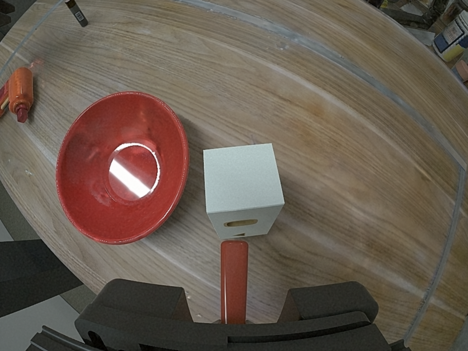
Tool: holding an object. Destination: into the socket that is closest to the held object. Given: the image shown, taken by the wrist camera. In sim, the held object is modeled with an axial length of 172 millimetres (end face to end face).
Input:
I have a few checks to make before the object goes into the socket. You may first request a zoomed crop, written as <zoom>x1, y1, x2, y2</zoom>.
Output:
<zoom>140, 181, 310, 351</zoom>
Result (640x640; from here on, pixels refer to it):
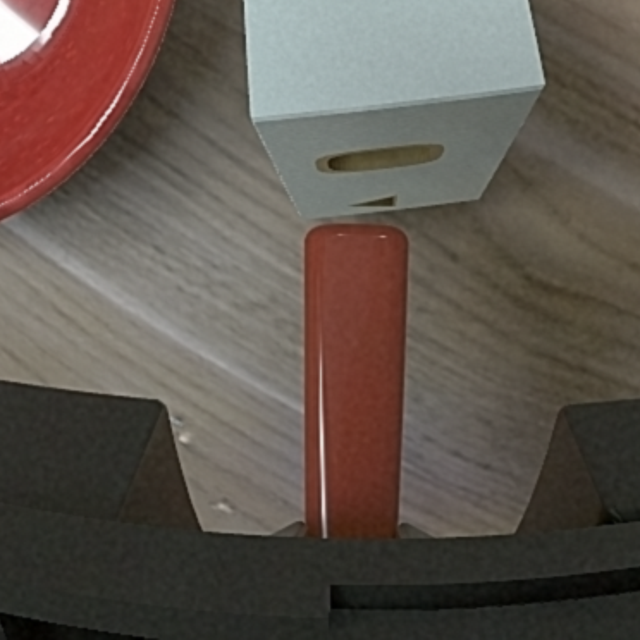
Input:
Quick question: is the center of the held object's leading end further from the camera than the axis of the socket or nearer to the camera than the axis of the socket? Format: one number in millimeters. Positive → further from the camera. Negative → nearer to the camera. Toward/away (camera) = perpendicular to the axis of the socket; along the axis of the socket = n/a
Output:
-1
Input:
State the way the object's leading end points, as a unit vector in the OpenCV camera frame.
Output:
[0.02, -0.87, 0.49]
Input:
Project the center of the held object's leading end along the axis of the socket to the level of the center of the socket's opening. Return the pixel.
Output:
[350, 161]
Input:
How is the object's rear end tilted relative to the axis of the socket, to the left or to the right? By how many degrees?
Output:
7° left
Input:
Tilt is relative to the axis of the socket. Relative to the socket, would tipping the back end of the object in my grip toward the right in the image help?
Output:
Yes
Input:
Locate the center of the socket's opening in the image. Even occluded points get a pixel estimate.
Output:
[379, 159]
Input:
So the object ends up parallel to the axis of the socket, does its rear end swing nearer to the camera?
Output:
No
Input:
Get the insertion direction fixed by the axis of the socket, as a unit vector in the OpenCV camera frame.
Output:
[-0.10, -0.89, 0.45]
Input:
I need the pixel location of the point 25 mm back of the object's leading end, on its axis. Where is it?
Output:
[355, 352]
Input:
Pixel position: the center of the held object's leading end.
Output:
[357, 225]
